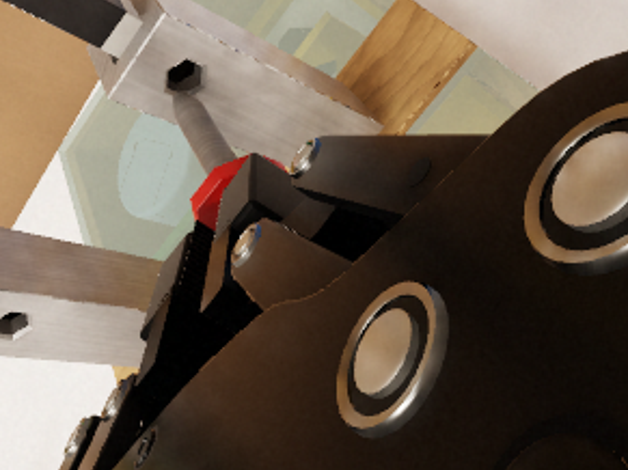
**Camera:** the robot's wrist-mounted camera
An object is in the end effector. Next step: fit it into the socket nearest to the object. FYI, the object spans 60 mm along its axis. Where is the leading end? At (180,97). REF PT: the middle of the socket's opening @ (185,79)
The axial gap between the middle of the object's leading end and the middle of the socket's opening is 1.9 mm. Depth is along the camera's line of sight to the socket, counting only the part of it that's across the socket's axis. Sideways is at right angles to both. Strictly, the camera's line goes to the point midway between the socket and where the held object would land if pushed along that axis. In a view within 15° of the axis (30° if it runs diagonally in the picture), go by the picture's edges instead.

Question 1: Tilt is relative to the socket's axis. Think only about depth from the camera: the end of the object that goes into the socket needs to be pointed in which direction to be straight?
Away from the camera
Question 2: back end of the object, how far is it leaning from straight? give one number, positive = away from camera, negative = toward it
+4°
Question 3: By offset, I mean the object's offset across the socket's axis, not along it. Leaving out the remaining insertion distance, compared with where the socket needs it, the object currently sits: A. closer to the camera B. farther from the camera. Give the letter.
B
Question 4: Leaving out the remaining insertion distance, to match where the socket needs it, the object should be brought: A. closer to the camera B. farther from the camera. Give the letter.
A
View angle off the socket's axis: 38°
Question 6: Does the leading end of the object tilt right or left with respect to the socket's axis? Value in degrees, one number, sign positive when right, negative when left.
0
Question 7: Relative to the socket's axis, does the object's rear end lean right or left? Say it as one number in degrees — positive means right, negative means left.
0
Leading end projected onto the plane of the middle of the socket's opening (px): (177,91)
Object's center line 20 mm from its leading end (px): (220,164)
